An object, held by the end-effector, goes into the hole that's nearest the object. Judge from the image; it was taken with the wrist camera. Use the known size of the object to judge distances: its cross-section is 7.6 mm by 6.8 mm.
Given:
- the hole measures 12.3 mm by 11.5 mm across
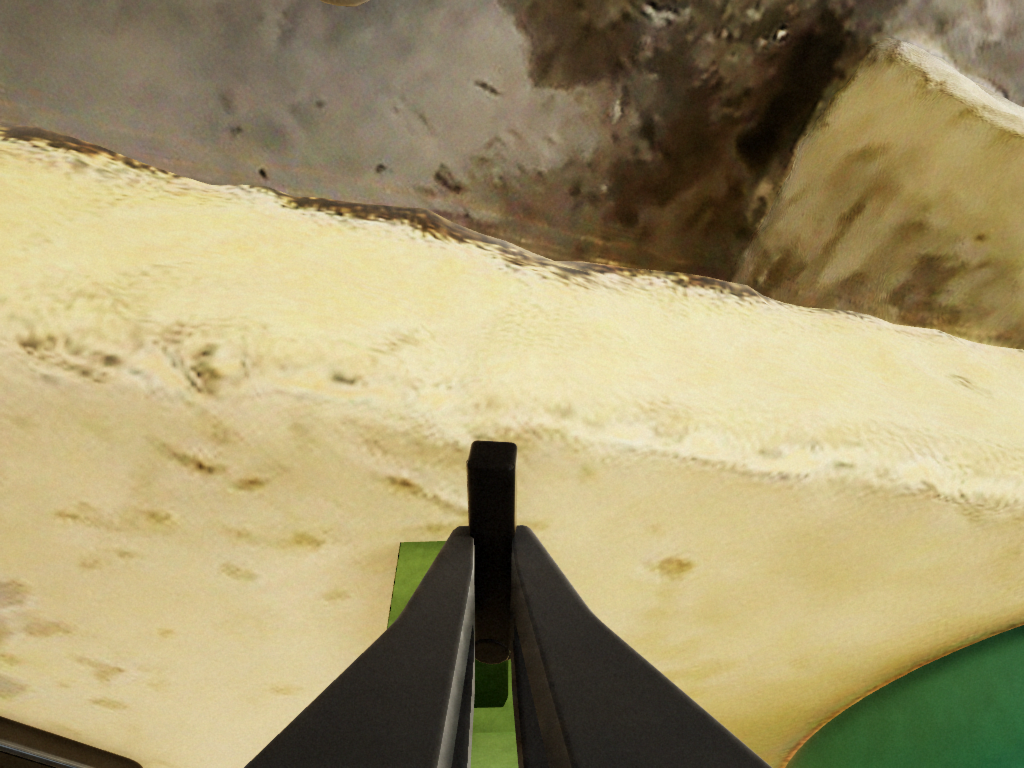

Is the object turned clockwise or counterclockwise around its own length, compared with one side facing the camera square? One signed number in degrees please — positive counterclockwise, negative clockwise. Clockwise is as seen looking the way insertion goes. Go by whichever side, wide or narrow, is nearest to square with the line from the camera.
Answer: -7

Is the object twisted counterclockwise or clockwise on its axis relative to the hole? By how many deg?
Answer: 5° clockwise

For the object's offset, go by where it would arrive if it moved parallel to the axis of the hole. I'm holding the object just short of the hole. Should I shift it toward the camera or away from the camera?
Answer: I should shift it away from the camera.

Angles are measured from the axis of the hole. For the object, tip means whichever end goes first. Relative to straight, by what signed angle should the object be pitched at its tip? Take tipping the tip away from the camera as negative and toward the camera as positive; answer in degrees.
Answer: -6°

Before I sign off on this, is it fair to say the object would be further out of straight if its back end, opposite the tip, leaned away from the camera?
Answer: Yes

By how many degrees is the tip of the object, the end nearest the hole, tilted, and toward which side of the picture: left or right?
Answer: 4° to the left

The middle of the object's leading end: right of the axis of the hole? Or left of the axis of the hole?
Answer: Right

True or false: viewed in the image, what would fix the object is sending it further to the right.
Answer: False

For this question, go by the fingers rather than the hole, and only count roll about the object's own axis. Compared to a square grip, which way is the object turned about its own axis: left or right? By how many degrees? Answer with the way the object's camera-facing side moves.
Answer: 7° left
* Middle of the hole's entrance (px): (477, 678)
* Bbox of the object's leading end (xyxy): [474, 631, 514, 666]
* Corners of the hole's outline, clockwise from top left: (448, 652), (508, 650), (508, 707), (444, 708)
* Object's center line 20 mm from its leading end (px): (493, 575)
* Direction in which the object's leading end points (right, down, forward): [-0.01, 0.83, 0.56]
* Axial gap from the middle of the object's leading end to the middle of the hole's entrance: 15.7 mm
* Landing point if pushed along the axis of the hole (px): (500, 689)
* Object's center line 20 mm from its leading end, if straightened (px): (486, 586)
